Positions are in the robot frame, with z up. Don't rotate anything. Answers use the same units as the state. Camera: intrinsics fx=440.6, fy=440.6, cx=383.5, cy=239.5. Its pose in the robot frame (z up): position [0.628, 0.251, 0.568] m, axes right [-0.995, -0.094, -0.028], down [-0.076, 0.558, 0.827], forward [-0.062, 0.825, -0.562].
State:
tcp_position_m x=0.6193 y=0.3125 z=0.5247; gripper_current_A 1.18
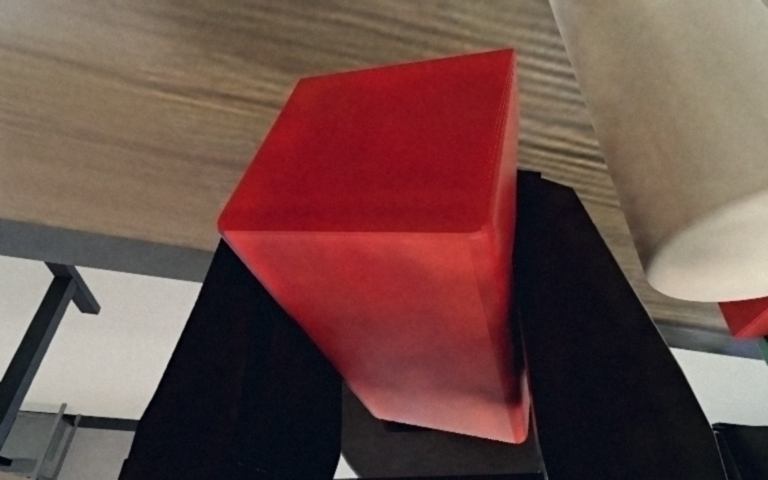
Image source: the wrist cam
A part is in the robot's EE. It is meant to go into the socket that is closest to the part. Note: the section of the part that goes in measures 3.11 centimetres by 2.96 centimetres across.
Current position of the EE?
x=0.6193 y=0.3125 z=0.5247
